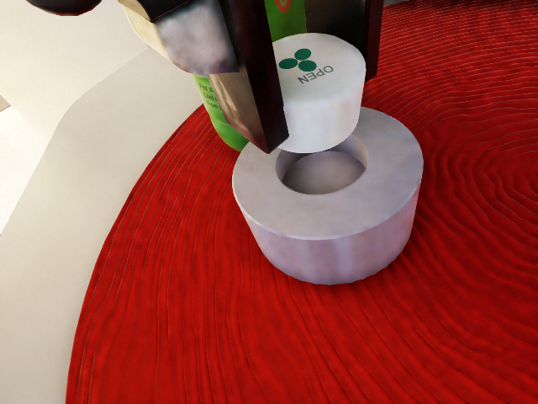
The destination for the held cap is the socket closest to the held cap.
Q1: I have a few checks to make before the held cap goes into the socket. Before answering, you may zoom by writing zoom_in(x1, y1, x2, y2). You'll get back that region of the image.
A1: zoom_in(250, 50, 440, 240)
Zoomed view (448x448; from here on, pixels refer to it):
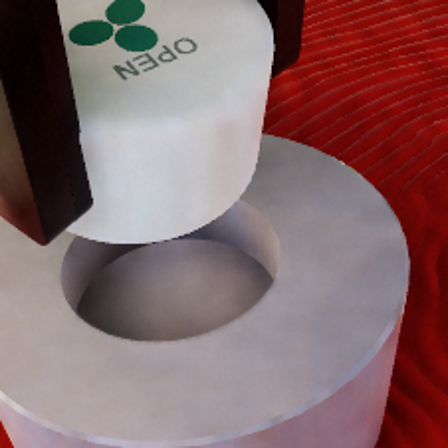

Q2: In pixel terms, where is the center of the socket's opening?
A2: [166, 258]

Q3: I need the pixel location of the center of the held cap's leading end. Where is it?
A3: [134, 157]

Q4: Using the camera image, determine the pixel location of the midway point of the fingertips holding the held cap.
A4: [120, 121]

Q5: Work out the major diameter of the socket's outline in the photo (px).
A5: 221

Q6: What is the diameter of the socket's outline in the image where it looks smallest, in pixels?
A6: 150

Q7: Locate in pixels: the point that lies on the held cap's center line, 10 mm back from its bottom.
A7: [132, 92]

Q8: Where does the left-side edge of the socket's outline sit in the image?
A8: [60, 278]

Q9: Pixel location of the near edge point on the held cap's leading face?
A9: [146, 248]

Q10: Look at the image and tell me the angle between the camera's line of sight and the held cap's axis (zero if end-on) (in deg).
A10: 46.8

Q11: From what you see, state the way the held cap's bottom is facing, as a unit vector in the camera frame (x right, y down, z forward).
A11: [0.12, 0.52, 0.85]

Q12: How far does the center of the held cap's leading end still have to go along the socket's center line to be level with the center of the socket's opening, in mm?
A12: 17.2 mm

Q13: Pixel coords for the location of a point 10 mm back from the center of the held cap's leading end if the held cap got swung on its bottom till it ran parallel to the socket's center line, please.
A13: [121, 86]

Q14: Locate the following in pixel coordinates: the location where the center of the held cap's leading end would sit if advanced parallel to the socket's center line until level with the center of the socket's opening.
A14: [151, 256]

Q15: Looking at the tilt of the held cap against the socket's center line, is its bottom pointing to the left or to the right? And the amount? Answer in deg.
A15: 6.7° left

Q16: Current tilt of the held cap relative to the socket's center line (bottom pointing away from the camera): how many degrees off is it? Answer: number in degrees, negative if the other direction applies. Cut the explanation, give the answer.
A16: 8.6

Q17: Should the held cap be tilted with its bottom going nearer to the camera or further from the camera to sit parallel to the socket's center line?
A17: nearer

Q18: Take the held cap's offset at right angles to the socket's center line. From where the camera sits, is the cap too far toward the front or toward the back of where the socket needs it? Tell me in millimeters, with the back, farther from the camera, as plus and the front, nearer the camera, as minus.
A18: +1.0 mm

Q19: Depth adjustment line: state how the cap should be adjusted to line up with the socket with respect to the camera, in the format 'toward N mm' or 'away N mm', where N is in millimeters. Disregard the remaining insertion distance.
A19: toward 1.0 mm

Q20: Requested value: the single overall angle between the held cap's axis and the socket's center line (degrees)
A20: 10.8
